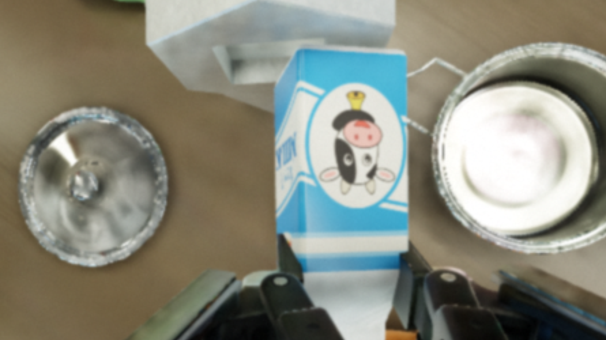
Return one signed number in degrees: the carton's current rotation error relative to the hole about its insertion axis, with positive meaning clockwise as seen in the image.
17

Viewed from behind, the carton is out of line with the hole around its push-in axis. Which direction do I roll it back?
Counterclockwise

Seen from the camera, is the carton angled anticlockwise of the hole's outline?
No

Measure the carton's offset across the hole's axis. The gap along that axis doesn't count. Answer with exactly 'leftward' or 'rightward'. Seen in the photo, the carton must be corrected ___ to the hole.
leftward

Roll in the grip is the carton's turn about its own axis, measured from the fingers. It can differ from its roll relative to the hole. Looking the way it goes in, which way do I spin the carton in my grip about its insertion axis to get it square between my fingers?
Counterclockwise

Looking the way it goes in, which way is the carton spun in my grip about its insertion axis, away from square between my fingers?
Clockwise

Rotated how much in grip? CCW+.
-11°
